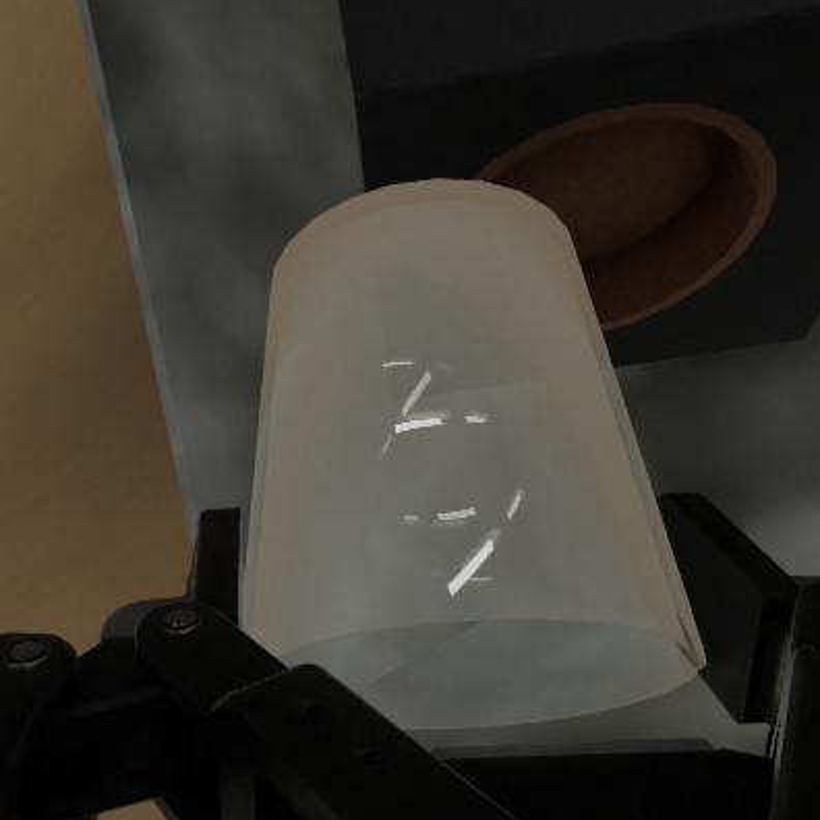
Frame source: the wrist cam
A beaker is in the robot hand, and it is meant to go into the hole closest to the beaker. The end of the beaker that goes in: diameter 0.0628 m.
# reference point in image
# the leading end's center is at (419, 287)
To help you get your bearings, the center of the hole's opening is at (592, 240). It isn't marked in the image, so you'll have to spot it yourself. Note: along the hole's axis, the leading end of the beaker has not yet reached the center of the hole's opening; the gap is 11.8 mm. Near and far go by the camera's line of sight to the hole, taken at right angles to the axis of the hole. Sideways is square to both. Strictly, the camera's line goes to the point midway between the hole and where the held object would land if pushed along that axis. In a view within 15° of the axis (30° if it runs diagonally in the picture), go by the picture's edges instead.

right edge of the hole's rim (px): (759, 192)
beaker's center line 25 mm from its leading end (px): (431, 394)
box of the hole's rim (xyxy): [439, 117, 758, 332]
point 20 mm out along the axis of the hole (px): (615, 317)
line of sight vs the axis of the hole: 53°
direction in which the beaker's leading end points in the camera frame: [-0.01, -0.90, 0.44]
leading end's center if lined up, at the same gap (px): (606, 285)
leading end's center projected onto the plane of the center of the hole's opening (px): (411, 241)
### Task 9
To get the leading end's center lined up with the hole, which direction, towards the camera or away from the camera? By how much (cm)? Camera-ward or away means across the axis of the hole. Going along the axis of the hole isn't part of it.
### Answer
1.6 cm away
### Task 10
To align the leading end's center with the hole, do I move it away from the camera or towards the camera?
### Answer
away
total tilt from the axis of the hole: 4°
